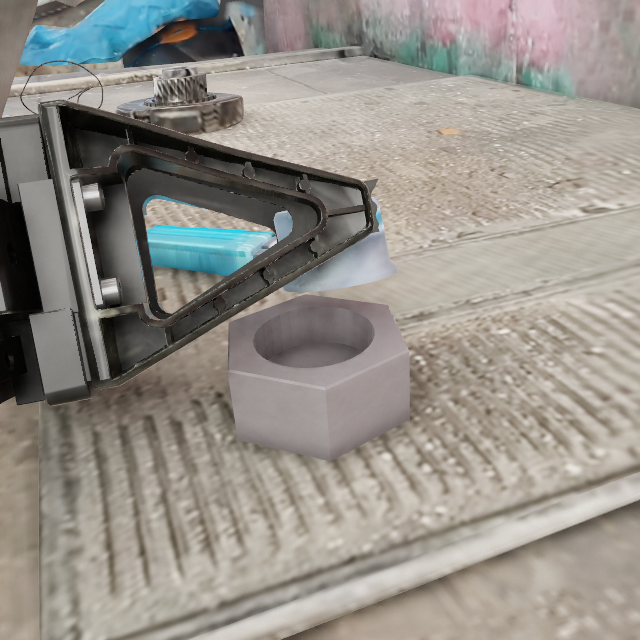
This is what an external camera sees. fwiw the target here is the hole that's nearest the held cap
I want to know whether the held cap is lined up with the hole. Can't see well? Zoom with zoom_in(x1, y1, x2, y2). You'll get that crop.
zoom_in(150, 170, 470, 490)
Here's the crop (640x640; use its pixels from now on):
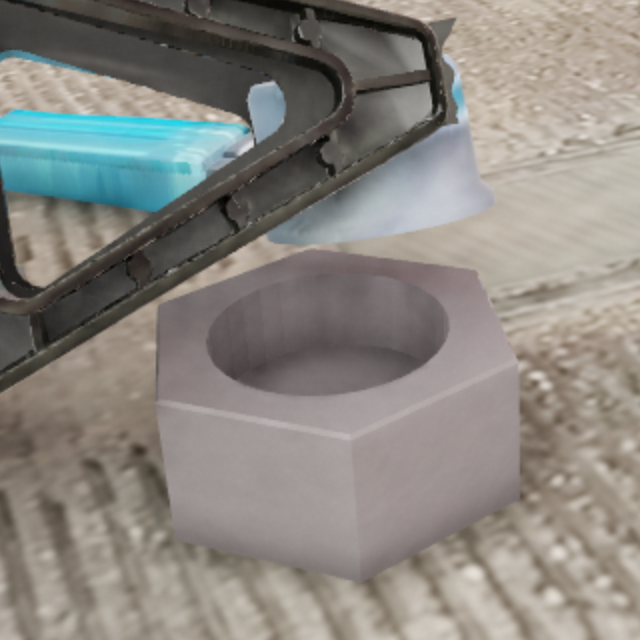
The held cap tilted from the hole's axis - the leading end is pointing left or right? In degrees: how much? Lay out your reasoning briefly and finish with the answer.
Leading end at (381, 218)
10 mm back along its center line: (370, 149)
If it were straight, that would be at (377, 153)
The difference has a component of 6.6 px left
At about 7.16 px/mm, that's 6.6 / 7.16 = 0.9 mm
Its back end leans asin(0.9 / 10) = 5° that way, so its leading end points right
Answer: 5° right
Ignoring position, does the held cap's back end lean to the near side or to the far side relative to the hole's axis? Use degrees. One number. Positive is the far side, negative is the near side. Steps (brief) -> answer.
If it were straight, the held cap would be seen about 66° from end-on
It's seen about 82° from end-on
Its back end leans 82 - 66 = 16° to the far side, so its leading end points to the near side
Answer: +16
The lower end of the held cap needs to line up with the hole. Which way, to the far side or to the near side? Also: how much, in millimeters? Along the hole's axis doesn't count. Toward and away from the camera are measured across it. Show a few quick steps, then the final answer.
Leading end at (381, 218), hole at (327, 329)
Gap along the axis ≈ 13.6 mm
Pushed straight in, it lands at (386, 303)
Its miss has a component of 22.0 px to the far side
Scale that way ≈ 3.26 px/mm
Offset = 22.0 / 3.26 = 6.7 mm
Answer: 6.7 mm to the near side
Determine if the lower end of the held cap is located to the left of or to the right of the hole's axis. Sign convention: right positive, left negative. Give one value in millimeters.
+8.7
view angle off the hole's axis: 61°
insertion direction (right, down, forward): [0.07, 0.89, 0.46]
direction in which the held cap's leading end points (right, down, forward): [0.16, 0.97, 0.19]
